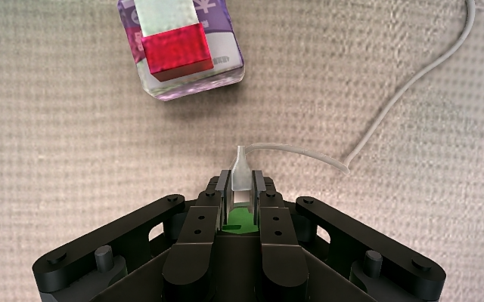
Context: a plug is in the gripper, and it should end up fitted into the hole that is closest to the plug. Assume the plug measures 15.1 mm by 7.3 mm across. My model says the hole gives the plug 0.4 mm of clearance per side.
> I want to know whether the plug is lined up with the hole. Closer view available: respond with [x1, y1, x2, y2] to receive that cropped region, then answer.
[150, 120, 300, 270]
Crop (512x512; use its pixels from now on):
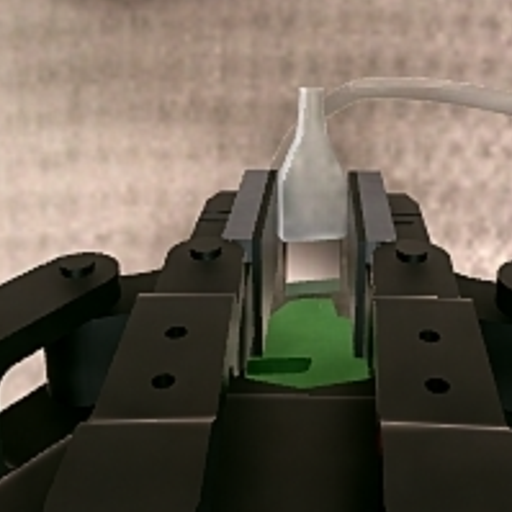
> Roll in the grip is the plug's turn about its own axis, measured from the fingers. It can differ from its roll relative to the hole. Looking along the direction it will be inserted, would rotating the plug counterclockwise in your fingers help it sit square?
No
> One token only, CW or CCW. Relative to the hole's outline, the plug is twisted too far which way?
CCW
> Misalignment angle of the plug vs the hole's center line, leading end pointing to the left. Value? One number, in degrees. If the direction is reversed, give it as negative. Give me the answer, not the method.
6
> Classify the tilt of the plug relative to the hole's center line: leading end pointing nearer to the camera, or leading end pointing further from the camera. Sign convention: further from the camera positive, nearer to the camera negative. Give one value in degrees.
1
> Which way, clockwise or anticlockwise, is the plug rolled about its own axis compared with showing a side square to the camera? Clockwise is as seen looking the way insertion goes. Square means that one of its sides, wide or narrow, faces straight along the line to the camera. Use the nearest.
Anticlockwise
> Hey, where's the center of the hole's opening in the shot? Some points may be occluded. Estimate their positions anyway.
(274, 366)
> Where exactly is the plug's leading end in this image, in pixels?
(311, 291)
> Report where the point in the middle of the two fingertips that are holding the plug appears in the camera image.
(312, 226)
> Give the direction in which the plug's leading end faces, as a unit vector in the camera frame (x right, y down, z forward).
[0.00, 1.00, 0.08]
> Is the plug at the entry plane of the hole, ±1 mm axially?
No
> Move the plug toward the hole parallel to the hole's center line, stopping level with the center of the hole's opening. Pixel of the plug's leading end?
(319, 358)
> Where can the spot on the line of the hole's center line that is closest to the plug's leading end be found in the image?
(267, 298)
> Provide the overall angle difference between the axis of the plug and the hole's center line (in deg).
6
